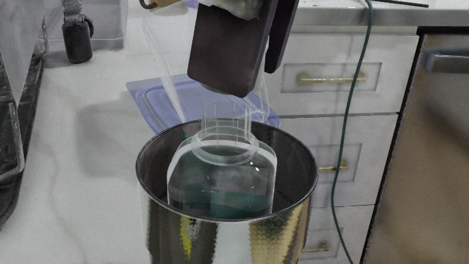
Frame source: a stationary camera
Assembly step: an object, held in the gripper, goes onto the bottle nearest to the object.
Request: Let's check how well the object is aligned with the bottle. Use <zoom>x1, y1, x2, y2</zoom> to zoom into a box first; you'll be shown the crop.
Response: <zoom>180, 30, 290, 140</zoom>
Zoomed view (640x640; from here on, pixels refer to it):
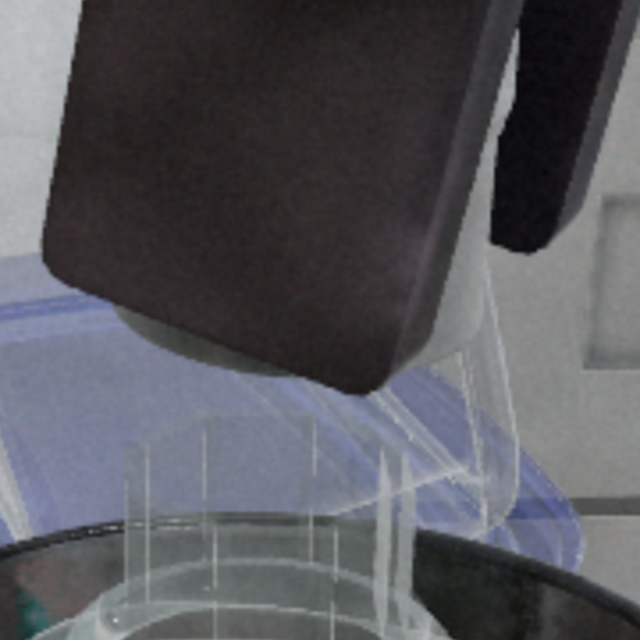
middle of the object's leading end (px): (295, 305)
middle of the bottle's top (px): (268, 467)
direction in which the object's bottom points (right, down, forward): [-0.07, 0.87, 0.49]
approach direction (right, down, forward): [-0.04, 0.87, 0.49]
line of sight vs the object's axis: 67 deg
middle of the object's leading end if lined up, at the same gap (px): (271, 378)
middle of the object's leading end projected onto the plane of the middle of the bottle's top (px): (291, 390)
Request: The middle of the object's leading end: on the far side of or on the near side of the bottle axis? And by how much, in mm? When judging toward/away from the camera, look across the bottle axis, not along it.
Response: far side, 11.0 mm
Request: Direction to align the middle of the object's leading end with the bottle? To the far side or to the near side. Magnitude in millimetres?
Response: near side, 11.0 mm
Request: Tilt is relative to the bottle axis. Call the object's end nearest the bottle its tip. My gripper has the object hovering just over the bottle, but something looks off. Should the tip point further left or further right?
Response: Further right.
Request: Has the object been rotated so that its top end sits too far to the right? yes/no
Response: yes
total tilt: 2 deg
